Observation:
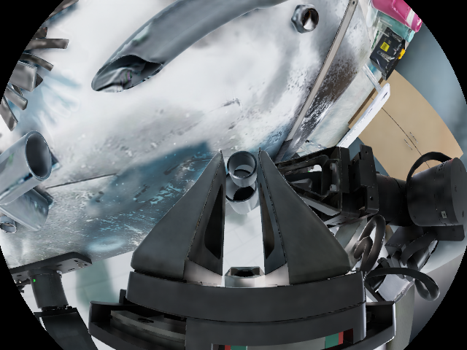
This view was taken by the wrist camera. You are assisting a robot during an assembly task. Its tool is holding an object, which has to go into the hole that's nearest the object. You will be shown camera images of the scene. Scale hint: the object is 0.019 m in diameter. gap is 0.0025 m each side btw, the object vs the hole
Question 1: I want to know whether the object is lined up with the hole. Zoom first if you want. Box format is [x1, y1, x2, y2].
[200, 130, 300, 230]
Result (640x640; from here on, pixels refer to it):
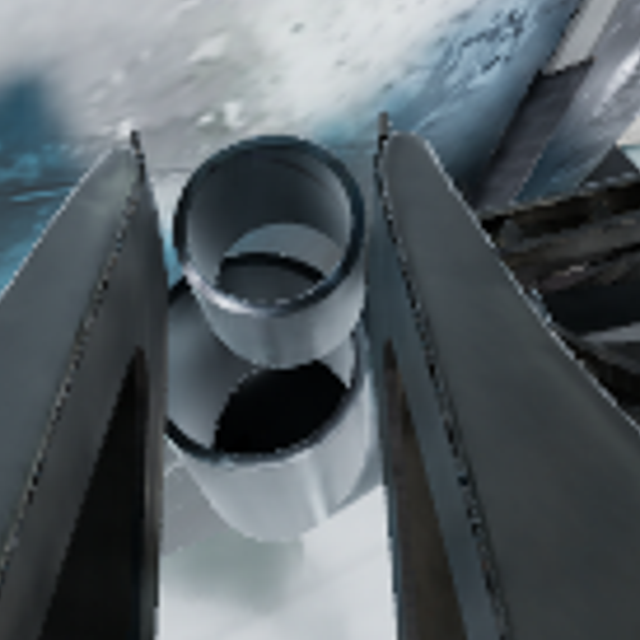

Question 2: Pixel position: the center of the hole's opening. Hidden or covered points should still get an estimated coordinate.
x=251, y=356

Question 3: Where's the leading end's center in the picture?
x=283, y=289

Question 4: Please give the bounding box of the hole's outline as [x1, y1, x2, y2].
[151, 264, 353, 455]

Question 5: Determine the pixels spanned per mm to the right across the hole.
8.4

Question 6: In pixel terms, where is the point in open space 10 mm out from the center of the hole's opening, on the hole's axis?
x=242, y=326

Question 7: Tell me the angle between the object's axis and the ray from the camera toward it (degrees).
16°

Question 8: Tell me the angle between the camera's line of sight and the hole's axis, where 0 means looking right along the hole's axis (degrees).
20°

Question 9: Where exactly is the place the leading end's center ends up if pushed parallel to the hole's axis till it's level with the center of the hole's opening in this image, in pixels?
x=286, y=300

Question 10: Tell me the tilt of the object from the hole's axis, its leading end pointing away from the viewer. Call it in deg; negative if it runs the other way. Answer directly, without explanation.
7

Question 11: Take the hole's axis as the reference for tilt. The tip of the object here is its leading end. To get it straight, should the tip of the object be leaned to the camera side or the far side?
Lean it 7° to the camera side.

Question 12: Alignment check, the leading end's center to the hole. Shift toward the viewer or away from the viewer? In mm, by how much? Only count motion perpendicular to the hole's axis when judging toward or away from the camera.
toward, 6 mm
